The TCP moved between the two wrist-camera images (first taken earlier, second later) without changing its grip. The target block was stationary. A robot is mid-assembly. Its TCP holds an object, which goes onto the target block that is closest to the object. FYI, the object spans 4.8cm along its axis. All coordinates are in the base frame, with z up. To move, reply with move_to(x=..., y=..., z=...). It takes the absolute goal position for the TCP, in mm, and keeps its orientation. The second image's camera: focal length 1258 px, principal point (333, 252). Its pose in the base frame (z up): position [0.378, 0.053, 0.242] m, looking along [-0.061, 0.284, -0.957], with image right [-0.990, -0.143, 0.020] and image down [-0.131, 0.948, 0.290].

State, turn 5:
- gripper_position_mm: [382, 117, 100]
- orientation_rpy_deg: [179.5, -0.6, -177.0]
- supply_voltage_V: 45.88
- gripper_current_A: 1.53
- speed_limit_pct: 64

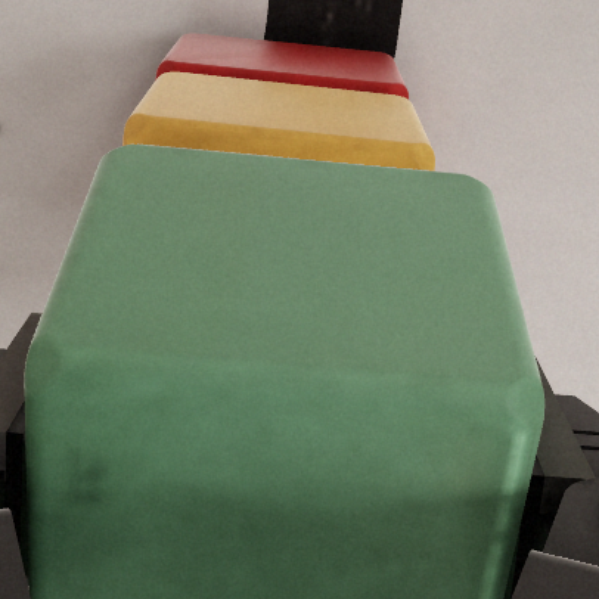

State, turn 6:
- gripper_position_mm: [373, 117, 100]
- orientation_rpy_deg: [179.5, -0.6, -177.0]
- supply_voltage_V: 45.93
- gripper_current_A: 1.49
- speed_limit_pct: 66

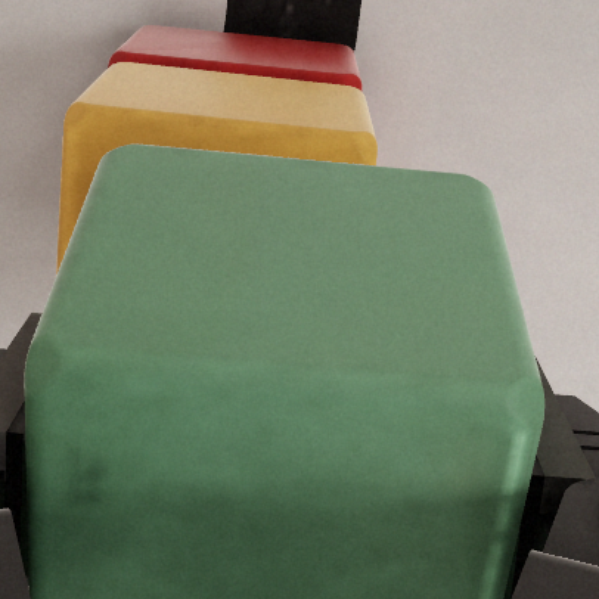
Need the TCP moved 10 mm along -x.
move_to(x=363, y=117, z=100)
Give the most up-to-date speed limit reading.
66%
